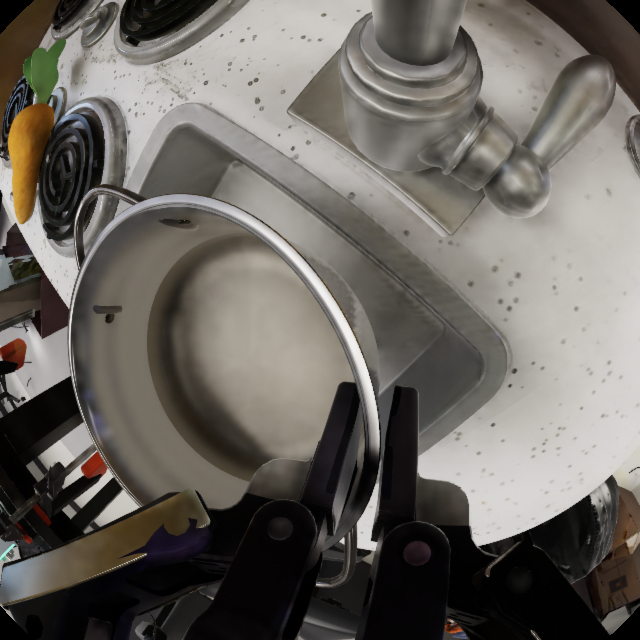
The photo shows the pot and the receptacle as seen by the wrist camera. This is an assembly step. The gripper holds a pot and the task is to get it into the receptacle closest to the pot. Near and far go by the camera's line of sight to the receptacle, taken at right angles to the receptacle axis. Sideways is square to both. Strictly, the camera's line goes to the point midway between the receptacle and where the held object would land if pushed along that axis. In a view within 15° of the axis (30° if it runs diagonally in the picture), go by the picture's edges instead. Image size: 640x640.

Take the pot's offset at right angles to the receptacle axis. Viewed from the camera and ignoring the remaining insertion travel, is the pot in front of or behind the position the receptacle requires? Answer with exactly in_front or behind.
in_front
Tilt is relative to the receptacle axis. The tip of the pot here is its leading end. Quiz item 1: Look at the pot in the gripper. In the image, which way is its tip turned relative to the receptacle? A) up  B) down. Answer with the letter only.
B
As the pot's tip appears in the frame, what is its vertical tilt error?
Tip tilted down
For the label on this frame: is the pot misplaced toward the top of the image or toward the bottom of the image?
Bottom
